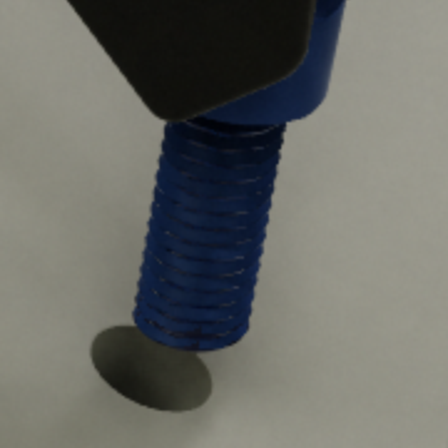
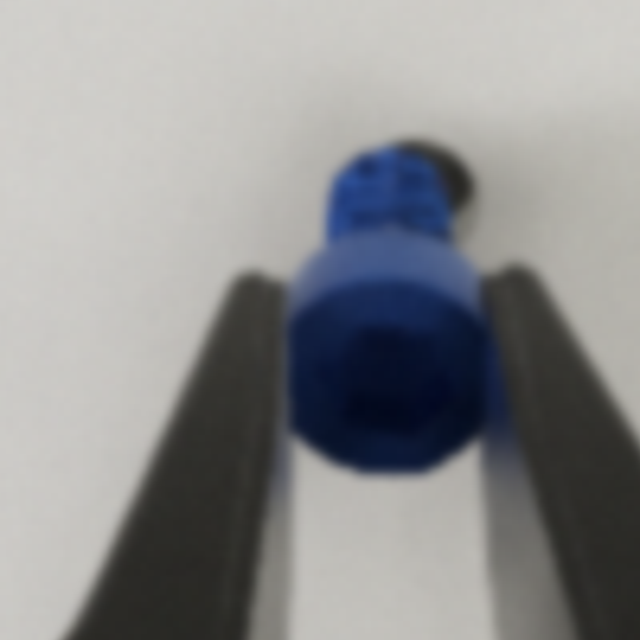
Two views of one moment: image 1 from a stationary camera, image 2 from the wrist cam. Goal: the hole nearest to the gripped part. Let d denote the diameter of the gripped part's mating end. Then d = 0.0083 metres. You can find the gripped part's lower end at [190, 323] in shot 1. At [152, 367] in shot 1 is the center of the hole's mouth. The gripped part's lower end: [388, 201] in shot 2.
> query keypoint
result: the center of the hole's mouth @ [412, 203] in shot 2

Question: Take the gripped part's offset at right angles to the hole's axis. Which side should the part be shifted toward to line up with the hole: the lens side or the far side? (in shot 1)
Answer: the lens side

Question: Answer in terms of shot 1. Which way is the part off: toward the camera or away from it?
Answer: Away from the camera, 1.4 mm.

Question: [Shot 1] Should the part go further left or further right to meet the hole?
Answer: left

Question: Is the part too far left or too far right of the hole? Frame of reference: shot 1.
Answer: right

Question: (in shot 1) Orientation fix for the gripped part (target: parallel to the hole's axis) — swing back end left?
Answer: No

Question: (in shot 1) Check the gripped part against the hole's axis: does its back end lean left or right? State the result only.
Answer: Left

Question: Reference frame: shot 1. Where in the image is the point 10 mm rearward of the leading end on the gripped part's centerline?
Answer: [212, 203]

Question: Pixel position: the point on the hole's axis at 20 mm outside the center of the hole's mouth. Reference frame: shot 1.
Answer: [251, 150]

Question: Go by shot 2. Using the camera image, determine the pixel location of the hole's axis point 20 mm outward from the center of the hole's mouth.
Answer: [407, 256]

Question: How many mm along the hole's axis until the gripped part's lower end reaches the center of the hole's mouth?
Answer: 3.9 mm

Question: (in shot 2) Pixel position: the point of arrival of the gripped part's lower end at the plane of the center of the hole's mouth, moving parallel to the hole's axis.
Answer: [390, 192]

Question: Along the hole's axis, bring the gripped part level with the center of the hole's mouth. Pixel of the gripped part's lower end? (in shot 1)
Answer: [171, 363]
